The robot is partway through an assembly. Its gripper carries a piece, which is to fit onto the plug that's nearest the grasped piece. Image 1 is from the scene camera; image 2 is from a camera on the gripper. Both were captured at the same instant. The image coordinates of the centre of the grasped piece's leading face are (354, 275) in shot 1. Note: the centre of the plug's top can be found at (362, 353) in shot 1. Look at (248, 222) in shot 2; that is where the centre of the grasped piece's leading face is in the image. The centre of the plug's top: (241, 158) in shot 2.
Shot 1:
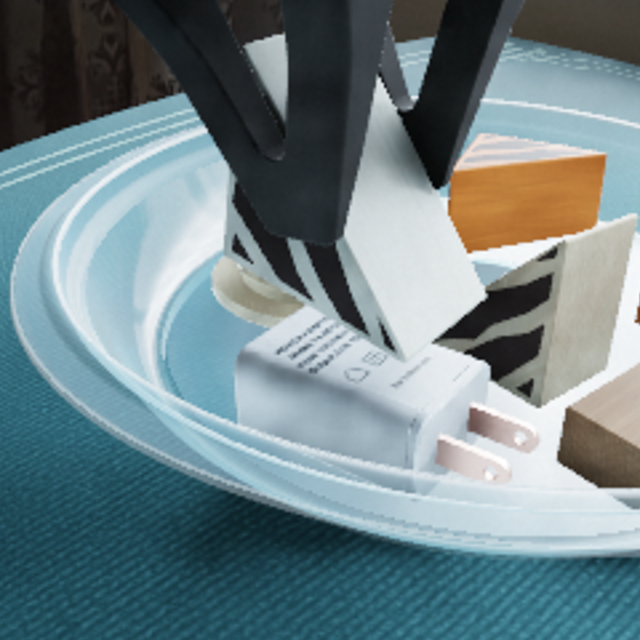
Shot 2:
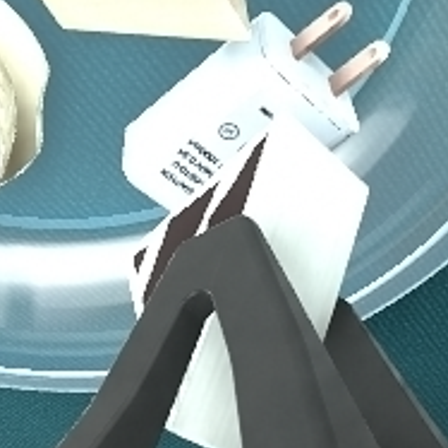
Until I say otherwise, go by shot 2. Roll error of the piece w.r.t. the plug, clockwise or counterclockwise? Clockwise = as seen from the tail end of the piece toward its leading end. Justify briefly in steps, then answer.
Across its leading end, its midline runs from (172, 289) to (329, 149)
Matched to the plug, that would run from (175, 291) to (326, 147)
So it's rolled about 3° clockwise
Answer: clockwise
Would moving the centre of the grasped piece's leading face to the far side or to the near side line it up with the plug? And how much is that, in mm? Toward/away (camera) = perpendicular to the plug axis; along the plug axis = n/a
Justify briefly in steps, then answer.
Shot 2: leading end at (248, 222), plug at (241, 158)
Shot 1: leading end at (354, 275), plug at (362, 353)
Let g be the gap along the axis, d the offset away from shot 2's camera, and s the offset to the right in shot 2
s ≈ 0.1 mm
In shot 2 it looks 12.2 mm out along the axis: 0.63 g + 0.77 d = 12.2
In shot 1 it looks 14.3 mm out along the axis: 0.85 g - 0.17 d - 0.49 s = 14.3
Solving: g = 17.2 mm, d = 1.7 mm
Answer: near side, 1.7 mm
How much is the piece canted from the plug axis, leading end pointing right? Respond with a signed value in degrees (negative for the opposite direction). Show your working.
Leading end at (248, 222)
10 mm back along its center line: (263, 254)
If it were straight, that would be at (252, 260)
The difference has a component of 11.5 px right
At about 5.52 px/mm, that's 11.5 / 5.52 = 2.1 mm
Its tail end leans asin(2.1 / 10) = 12° that way, so its leading end points left
Answer: -12
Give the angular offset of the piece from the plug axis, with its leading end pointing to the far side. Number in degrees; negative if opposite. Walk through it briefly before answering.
Leading end at (248, 222)
10 mm back along its center line: (263, 254)
If it were straight, that would be at (252, 260)
The difference has a component of 3.3 px to the near side
At about 3.76 px/mm, that's 3.3 / 3.76 = 0.9 mm
Its tail end leans asin(0.9 / 10) = 5° that way, so its leading end points to the far side
Answer: 5
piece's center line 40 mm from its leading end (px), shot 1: (395, 78)
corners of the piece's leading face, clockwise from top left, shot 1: (220, 255), (314, 204), (486, 299), (404, 366)
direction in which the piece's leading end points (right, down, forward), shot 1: [-0.16, 0.63, 0.76]
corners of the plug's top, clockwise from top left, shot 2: (124, 181), (277, 57), (360, 133), (210, 242)
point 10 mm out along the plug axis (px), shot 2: (244, 190)
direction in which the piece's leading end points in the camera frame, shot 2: [-0.29, -0.43, 0.86]
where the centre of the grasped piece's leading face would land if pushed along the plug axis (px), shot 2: (242, 164)
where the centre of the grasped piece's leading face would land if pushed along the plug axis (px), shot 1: (354, 355)
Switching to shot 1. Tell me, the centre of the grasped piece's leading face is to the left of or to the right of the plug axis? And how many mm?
left, 1.6 mm
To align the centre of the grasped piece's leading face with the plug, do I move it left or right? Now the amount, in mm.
right, 1.6 mm
